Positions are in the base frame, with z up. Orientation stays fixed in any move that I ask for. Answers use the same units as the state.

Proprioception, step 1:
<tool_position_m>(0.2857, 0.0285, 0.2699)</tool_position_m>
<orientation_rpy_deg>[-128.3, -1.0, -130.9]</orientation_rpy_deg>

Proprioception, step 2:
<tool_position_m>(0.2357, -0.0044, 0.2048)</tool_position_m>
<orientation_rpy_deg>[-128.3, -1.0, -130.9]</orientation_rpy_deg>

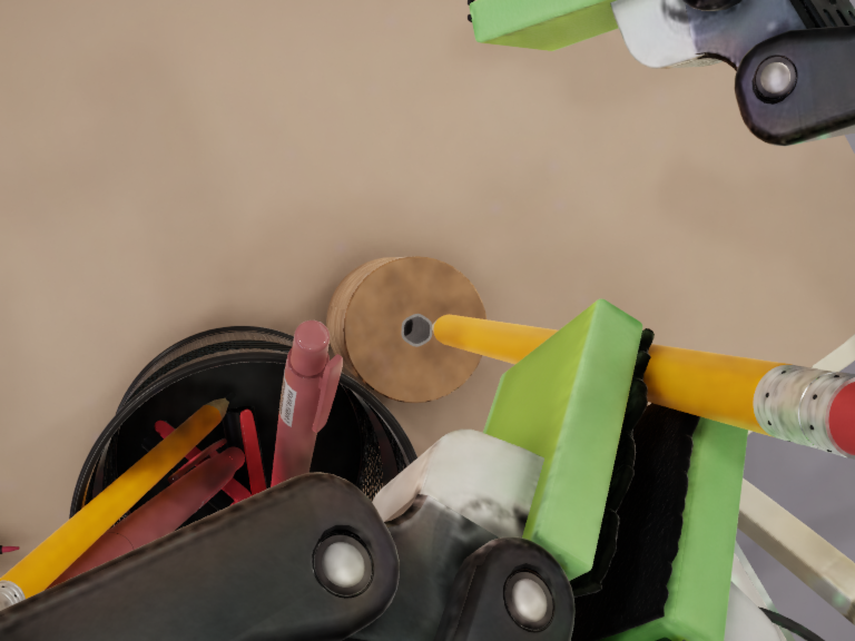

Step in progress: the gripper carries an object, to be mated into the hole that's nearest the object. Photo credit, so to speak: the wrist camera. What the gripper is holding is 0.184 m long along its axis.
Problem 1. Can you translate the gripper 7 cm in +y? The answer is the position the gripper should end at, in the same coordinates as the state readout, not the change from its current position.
(0.2357, 0.0656, 0.2048)

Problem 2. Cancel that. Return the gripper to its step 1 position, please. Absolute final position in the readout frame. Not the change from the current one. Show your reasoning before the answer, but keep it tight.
Now at (0.2357, -0.0044, 0.2048)
Move by (0.0500, 0.0329, 0.0651)
x: 0.2357 + 0.0500 = 0.2857
y: -0.0044 + 0.0329 = 0.0285
z: 0.2048 + 0.0651 = 0.2699
So: (0.2857, 0.0285, 0.2699)
